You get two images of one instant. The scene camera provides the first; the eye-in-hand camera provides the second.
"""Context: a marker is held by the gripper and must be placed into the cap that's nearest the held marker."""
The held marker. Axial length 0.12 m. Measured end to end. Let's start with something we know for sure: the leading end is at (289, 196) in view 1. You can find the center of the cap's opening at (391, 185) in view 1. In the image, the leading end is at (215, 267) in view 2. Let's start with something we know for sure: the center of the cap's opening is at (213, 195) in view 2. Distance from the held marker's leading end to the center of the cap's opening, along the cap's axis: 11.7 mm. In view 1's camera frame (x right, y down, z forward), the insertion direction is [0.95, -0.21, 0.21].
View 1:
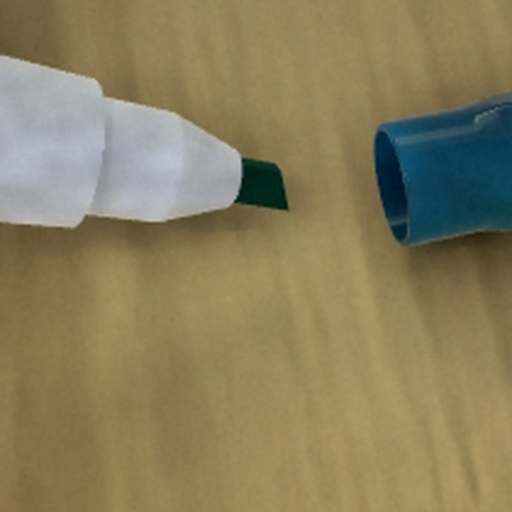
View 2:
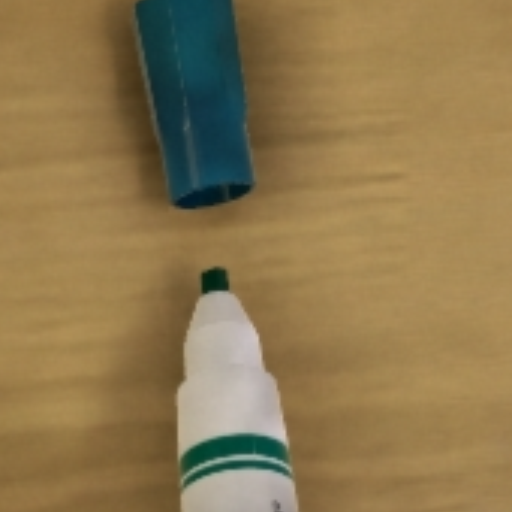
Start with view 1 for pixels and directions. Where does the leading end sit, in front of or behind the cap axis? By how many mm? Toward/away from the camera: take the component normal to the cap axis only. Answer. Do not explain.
behind, 1.1 mm
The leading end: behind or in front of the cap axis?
behind
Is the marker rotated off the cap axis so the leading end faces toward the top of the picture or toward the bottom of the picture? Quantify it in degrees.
down, 18.7°
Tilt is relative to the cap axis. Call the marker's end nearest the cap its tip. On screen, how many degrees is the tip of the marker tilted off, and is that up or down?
18.7°, down
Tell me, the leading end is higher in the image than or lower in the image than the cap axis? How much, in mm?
higher, 1.2 mm
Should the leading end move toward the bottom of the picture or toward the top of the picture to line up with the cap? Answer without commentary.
down
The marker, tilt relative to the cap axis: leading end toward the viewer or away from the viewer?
away
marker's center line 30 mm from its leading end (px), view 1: (26, 152)
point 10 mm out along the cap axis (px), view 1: (307, 202)
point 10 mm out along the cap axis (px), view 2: (223, 254)
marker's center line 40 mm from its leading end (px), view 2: (238, 480)
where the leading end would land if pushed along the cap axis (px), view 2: (203, 198)
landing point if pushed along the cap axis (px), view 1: (387, 176)
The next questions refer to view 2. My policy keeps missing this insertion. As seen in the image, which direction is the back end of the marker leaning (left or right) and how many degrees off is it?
Left, 2.8 degrees
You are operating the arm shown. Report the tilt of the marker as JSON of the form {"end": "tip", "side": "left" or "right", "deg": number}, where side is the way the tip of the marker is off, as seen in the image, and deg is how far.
{"end": "tip", "side": "right", "deg": 2.8}
